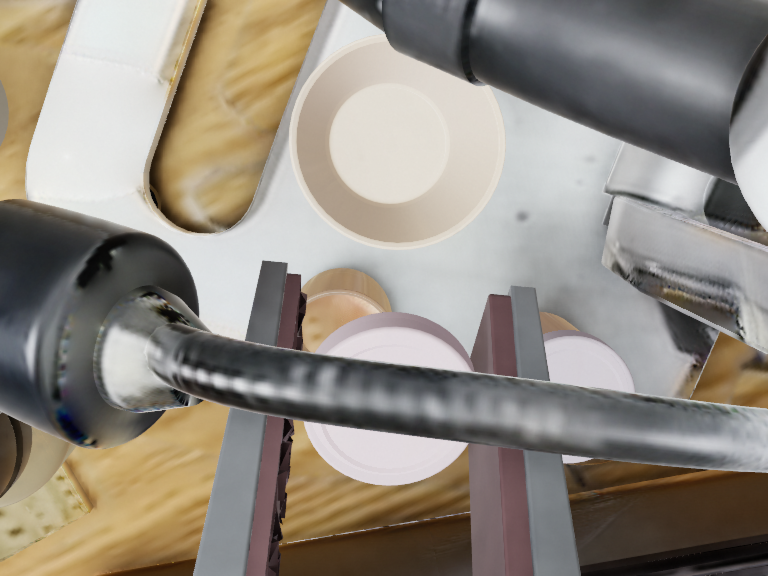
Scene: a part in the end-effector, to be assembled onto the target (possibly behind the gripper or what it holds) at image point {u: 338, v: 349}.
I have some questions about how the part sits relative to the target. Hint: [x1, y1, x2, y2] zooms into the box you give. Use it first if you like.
[190, 130, 550, 490]
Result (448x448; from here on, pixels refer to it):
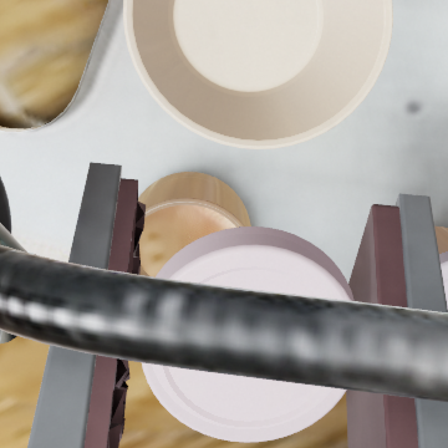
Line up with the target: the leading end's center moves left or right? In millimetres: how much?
left, 7.6 mm
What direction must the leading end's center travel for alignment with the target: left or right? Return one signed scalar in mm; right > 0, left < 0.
-7.6
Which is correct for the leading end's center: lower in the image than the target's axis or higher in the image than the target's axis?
higher
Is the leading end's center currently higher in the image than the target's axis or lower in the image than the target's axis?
higher
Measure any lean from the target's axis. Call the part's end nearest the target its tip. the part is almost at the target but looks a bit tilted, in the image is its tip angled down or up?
its tip is angled up.
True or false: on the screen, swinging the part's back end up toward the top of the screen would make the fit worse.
False
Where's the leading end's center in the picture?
(248, 324)
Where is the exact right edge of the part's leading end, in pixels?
(356, 324)
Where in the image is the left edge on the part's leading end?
(140, 325)
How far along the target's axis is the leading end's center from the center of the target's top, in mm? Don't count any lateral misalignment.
Unclear from nearly end-on: about 31 to 49 mm. A look from the side would settle it.
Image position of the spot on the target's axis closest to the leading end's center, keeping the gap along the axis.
(180, 349)
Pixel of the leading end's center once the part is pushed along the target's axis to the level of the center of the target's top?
(238, 253)
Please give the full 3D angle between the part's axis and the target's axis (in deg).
11°
